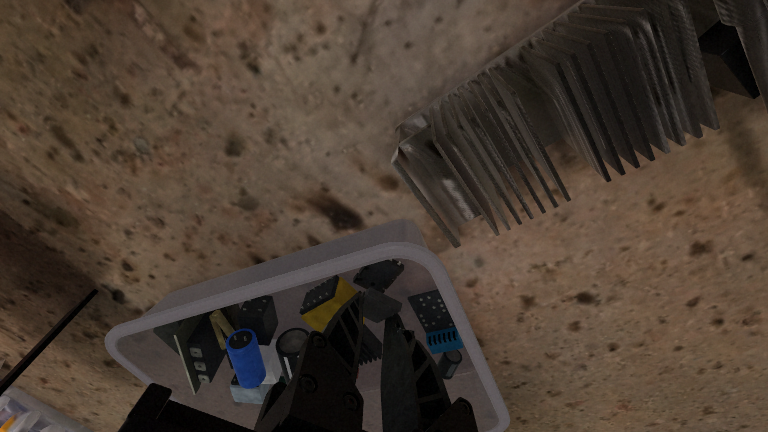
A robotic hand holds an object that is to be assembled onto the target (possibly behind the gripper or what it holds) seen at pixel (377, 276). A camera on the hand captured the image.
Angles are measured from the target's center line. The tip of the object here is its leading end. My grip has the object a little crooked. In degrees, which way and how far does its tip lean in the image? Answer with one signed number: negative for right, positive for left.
-8.9°
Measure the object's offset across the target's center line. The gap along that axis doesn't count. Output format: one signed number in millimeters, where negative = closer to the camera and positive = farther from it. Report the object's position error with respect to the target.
1.6
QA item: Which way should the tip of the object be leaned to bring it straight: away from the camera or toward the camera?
The tip should be leaned 18.4° away from the camera.
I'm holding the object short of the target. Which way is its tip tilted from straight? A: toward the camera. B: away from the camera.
A
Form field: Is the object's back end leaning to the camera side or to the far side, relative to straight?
The back end leans 18.4° to the far side.
